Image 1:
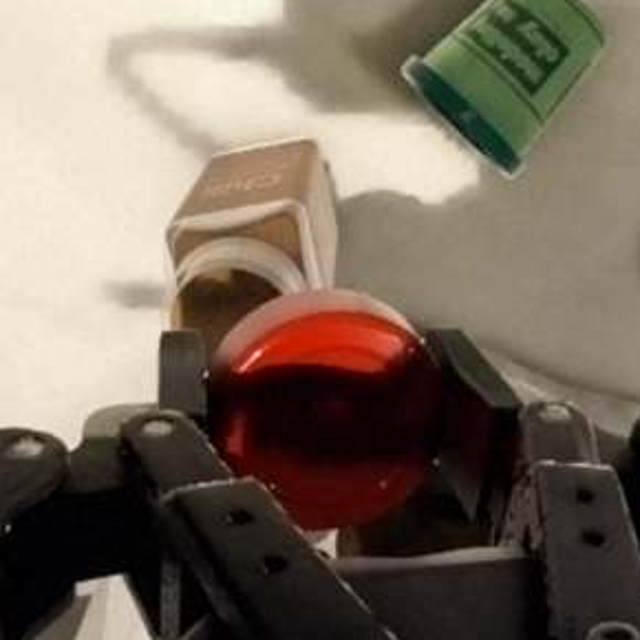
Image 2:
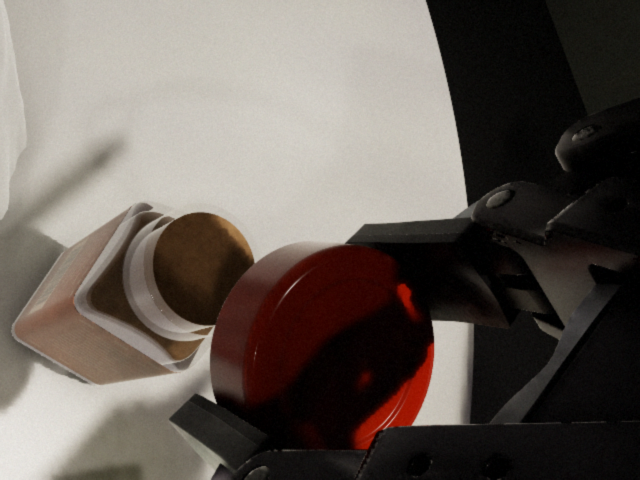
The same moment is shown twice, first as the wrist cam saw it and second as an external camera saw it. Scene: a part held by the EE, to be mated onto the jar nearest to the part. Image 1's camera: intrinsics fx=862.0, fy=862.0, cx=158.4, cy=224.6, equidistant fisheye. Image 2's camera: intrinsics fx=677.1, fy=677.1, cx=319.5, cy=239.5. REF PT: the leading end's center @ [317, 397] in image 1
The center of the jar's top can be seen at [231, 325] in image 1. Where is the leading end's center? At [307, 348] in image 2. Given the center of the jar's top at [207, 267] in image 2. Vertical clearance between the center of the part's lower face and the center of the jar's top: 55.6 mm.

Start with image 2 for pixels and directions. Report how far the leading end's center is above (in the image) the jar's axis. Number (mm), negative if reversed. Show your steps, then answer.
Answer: Leading end at [307, 348], jar at [207, 267]
Gap along the axis ≈ 55.6 mm
Pushed straight on, it lands at [184, 369]
Its miss has a component of 91.2 px down in the image
Scale that way ≈ 3.64 px/mm
Offset = 91.2 / 3.64 = 25.1 mm
Answer: -25.1
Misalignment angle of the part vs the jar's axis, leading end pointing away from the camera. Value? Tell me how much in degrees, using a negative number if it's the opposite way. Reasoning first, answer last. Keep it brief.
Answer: Leading end at [307, 348]
10 mm back along its center line: [335, 357]
If it were straight, that would be at [338, 343]
The difference has a component of 5.3 px toward the camera
At about 4.05 px/mm, that's 5.3 / 4.05 = 1.3 mm
Its tail end leans asin(1.3 / 10) = 7° that way, so its leading end points away from the camera
Answer: 7
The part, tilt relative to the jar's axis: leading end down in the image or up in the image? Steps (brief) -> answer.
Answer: Leading end at [307, 348]
10 mm back along its center line: [335, 357]
If it were straight, that would be at [338, 343]
The difference has a component of 12.5 px down in the image
At about 5.23 px/mm, that's 12.5 / 5.23 = 2.4 mm
Its tail end leans asin(2.4 / 10) = 14° that way, so its leading end points up in the image
Answer: up
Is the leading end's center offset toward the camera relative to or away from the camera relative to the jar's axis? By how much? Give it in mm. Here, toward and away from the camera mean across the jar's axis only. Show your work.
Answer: Image 2: leading end at [307, 348], jar at [207, 267]
Image 1: leading end at [317, 397], jar at [231, 325]
Let g be the gap along the axis, d the offset away from image 2's camera, and s the offset downward in image 2
s ≈ 25.0 mm
In image 2 it looks 12.8 mm out along the axis: 0.51 g + 0.85 d - 0.11 s = 12.8
In image 1 it looks 7.7 mm out along the axis: 0.47 g - 0.2 d - 0.86 s = 7.7
Solving: g = 55.7 mm, d = -15.1 mm
Answer: toward, 15.1 mm
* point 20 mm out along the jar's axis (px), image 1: [218, 362]
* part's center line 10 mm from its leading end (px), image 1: [327, 418]
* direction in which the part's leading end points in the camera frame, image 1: [0.00, -0.21, 0.98]
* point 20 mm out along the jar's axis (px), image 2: [244, 253]
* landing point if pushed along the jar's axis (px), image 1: [331, 281]
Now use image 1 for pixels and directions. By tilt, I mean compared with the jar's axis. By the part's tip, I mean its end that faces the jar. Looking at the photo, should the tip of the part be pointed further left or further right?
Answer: It should be pointed further right.
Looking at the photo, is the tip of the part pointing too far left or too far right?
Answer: It's pointing too far left.
